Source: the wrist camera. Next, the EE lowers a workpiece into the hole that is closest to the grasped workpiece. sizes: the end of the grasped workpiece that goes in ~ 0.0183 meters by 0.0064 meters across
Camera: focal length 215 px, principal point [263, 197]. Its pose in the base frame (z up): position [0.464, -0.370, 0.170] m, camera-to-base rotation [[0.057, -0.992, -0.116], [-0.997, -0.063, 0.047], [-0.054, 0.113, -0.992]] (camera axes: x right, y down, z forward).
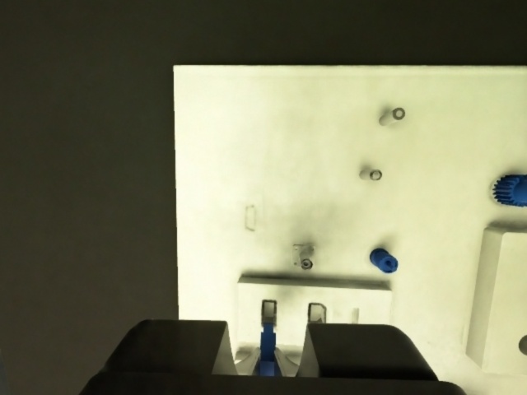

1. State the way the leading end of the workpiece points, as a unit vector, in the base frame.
[-0.03, 0.01, -1.00]

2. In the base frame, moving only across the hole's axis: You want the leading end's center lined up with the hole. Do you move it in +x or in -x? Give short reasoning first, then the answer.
Move right ≈ 0.0 mm, along [0.02, -1.00, 0.00]
Move away from the camera ≈ -2.4 mm, along [-1.00, -0.02, 0.00]
x: 0.0 × 0.02 + -2.4 × -1.0 = 2.4 mm
Answer: +x

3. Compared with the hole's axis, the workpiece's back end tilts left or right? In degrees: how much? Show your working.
Leading end at [267, 335]
20 mm back along its center line: [267, 359]
If it were straight, that would be at [266, 360]
The difference has a component of 0.5 px right
At about 1.68 px/mm, that's 0.5 / 1.68 = 0.3 mm
Its back end leans asin(0.3 / 20) = 1° that way, so its leading end points left
Answer: Right, 1 degree

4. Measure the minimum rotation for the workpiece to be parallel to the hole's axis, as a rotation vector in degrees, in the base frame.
[-1, -1, 0]

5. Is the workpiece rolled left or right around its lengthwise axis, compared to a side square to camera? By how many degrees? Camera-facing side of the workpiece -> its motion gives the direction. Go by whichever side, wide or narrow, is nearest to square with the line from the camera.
Right, 1 degree

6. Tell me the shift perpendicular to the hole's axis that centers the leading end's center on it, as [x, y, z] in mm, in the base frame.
[2.4, 0.1, 0.0]

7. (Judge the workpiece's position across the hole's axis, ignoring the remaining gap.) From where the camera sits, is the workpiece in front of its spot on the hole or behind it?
behind

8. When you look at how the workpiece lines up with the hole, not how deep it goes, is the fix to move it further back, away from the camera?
No

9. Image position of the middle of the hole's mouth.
[268, 314]

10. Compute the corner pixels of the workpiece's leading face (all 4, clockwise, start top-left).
[263, 322], [273, 323], [272, 348], [262, 347]

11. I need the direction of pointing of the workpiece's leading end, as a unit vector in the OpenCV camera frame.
[0.04, -0.09, 1.00]

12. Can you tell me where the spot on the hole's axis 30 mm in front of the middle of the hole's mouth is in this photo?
[267, 344]

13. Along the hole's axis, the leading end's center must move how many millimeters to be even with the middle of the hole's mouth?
19.0 mm

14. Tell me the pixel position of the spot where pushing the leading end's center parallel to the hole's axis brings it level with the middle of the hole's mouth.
[268, 316]
